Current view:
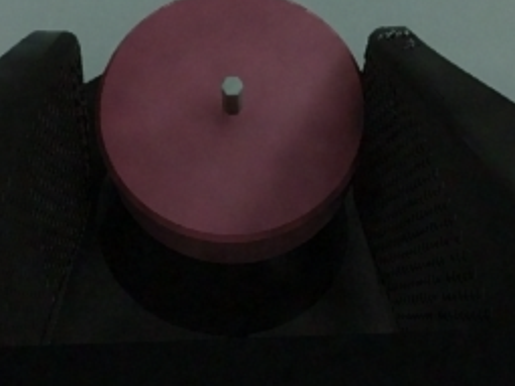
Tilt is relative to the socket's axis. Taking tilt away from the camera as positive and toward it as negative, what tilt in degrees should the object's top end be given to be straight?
+16°
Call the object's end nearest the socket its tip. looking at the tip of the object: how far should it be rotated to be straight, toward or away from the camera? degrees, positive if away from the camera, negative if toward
-16°
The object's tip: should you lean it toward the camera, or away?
toward
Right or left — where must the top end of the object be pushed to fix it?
It must be pushed to the right.
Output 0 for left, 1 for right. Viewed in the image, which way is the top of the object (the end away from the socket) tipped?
0
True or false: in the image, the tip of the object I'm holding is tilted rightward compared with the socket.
True
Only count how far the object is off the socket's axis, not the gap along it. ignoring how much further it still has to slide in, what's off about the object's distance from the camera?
it's too far
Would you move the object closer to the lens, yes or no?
Yes
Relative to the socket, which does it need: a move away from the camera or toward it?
toward
